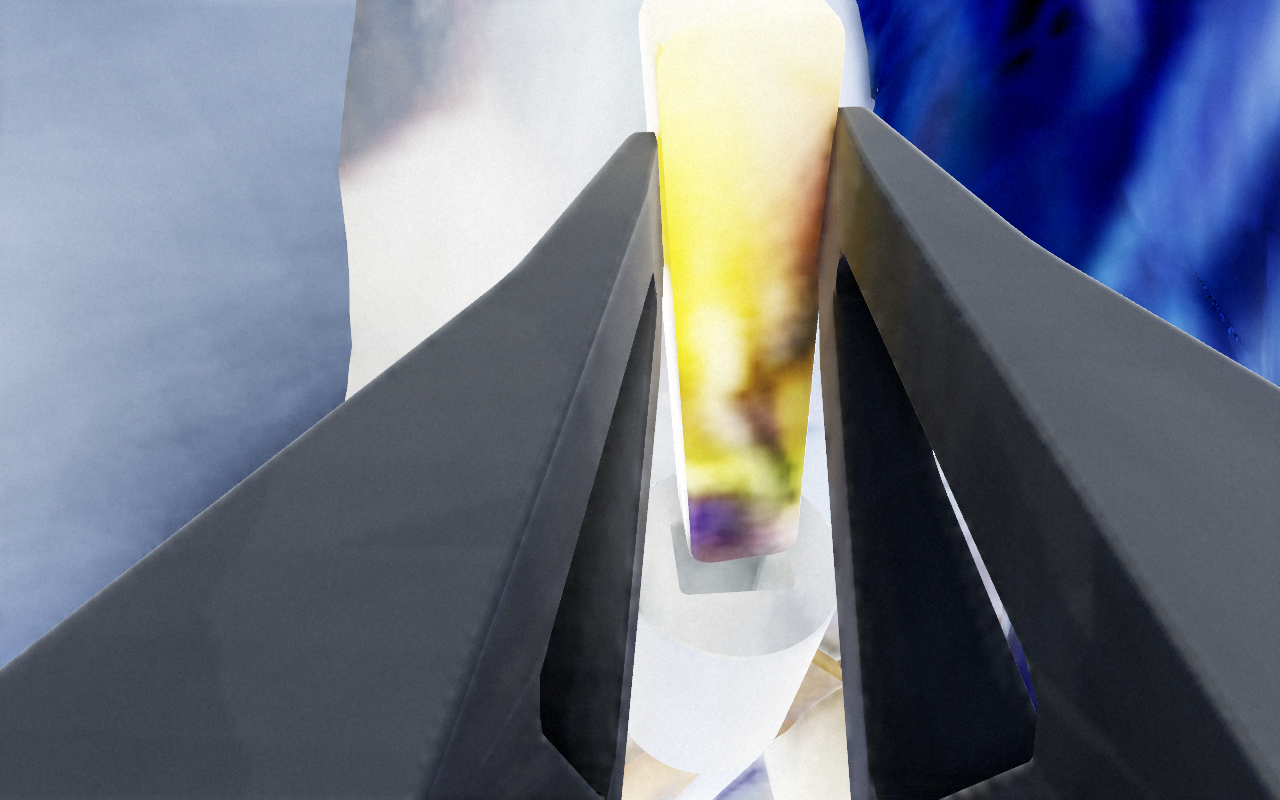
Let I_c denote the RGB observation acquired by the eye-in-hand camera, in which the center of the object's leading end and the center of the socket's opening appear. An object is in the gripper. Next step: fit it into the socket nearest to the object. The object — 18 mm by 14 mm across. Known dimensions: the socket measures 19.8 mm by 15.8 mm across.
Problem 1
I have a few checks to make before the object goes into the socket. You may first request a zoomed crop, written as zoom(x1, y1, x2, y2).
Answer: zoom(560, 200, 1030, 670)
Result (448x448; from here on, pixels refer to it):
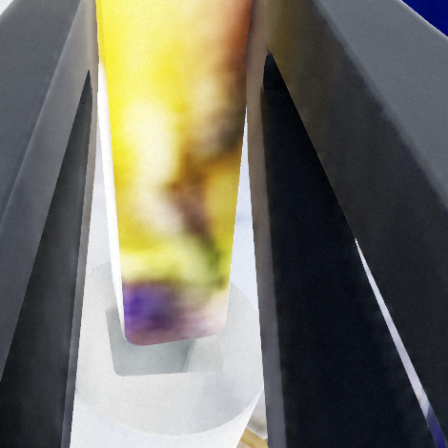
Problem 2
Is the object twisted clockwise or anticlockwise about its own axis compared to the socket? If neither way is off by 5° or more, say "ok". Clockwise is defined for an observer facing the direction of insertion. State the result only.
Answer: ok
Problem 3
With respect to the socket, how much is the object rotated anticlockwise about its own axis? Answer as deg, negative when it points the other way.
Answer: 1
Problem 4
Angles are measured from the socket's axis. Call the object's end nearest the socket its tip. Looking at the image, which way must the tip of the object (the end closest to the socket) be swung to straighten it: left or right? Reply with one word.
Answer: left
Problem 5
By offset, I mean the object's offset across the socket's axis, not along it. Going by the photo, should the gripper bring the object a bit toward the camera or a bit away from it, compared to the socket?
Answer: A bit toward the camera, 2 mm.
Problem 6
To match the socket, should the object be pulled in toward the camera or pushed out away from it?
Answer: Pulled in
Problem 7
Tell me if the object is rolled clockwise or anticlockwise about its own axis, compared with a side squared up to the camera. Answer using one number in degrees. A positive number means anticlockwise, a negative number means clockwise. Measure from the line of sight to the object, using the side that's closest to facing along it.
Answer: 11
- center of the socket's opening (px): [162, 334]
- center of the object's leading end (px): [167, 312]
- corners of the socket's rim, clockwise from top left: [103, 302], [206, 296], [225, 370], [114, 376]
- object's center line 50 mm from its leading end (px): [168, 89]
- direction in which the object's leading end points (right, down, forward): [0.09, 0.71, 0.70]
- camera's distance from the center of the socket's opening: 13.6 cm
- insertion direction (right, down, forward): [-0.05, 0.70, 0.72]
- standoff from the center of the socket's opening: 4 mm
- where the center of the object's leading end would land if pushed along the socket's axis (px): [164, 325]
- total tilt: 8°
